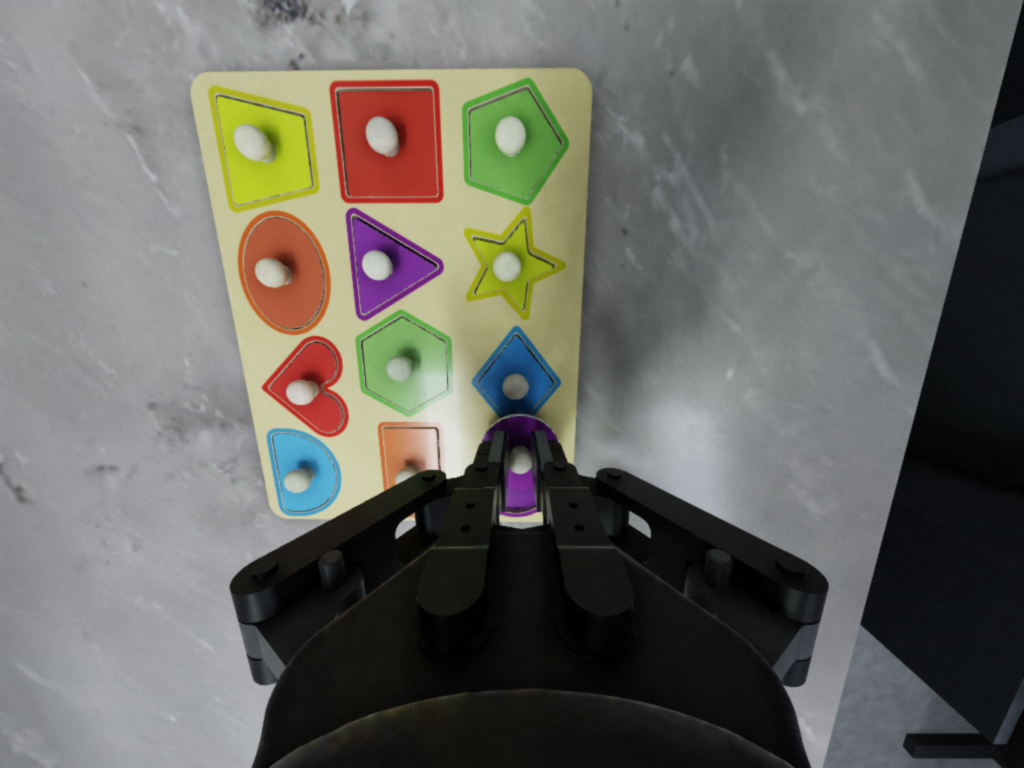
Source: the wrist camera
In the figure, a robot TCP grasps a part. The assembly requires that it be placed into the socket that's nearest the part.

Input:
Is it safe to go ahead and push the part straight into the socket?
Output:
No. Shift the part 2 mm left and 21 mm away from the camera. Then push it straight in.
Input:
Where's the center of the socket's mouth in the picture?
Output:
x=515, y=479
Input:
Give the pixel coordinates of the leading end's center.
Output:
x=520, y=450
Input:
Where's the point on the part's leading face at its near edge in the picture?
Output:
x=520, y=413
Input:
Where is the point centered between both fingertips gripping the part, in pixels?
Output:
x=519, y=454
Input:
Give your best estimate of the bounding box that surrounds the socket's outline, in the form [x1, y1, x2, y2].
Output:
[478, 445, 553, 512]
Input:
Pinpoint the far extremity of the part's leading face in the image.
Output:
x=520, y=485
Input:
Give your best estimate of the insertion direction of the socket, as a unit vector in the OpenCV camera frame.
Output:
[0.02, -0.22, 0.98]
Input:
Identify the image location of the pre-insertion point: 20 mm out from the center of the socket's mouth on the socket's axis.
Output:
x=515, y=500
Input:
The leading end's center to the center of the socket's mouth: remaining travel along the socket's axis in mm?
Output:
7 mm
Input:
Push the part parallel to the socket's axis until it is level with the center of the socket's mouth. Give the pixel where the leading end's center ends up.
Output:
x=520, y=445
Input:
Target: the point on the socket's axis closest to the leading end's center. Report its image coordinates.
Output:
x=515, y=486
